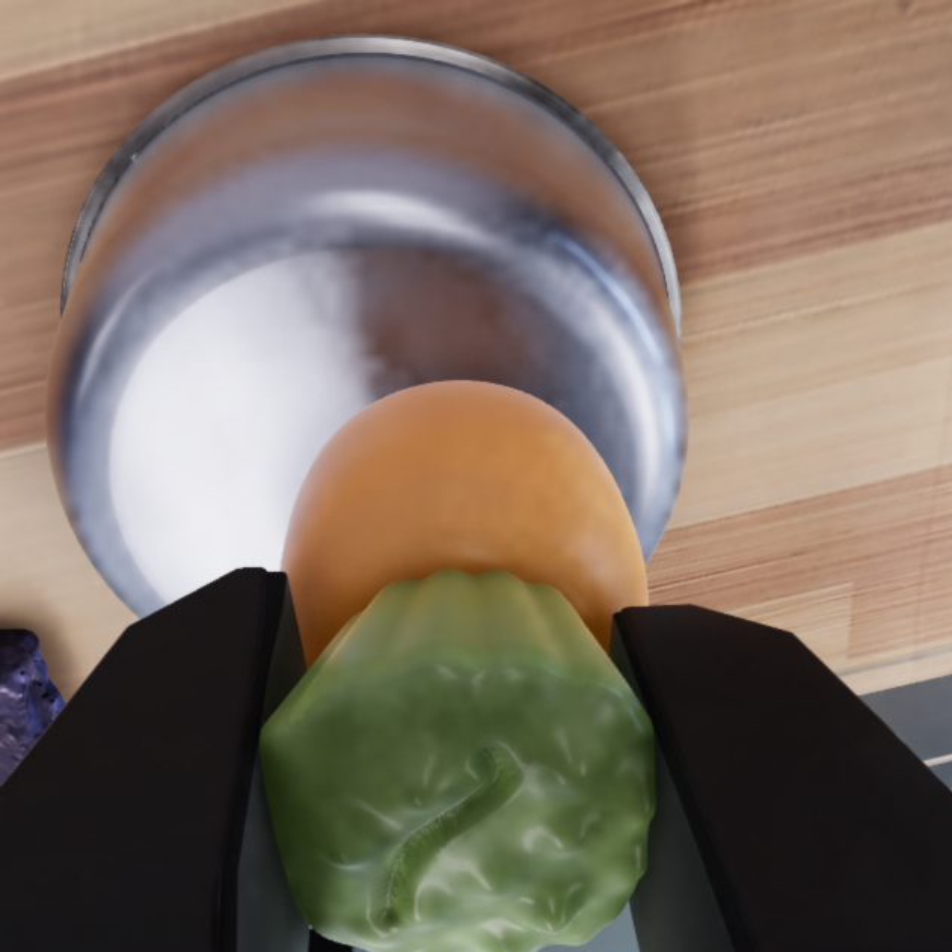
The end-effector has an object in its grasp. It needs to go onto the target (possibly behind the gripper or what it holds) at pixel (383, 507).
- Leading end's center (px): (460, 527)
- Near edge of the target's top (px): (359, 205)
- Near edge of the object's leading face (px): (458, 376)
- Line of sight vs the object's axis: 32°
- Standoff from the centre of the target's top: 21.9 mm
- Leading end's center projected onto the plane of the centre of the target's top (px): (448, 438)
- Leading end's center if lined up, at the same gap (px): (381, 604)
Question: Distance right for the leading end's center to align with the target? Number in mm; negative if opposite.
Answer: -10.0
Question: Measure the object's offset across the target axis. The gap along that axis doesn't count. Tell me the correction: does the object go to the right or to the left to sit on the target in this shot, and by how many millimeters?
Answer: To the left, 10.0 millimeters
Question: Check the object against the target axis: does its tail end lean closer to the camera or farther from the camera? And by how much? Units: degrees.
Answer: 4° closer
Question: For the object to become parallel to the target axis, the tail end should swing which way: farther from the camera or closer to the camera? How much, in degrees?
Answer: 4° farther
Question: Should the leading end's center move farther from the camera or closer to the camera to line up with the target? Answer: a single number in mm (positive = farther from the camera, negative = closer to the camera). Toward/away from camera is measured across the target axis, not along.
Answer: +11.2
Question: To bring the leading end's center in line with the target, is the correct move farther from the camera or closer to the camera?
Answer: Farther
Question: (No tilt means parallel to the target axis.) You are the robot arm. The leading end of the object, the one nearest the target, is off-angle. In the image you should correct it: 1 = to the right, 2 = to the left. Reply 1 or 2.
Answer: 2
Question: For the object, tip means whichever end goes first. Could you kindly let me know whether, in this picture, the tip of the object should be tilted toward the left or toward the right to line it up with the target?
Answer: The tip should be tilted toward the left.
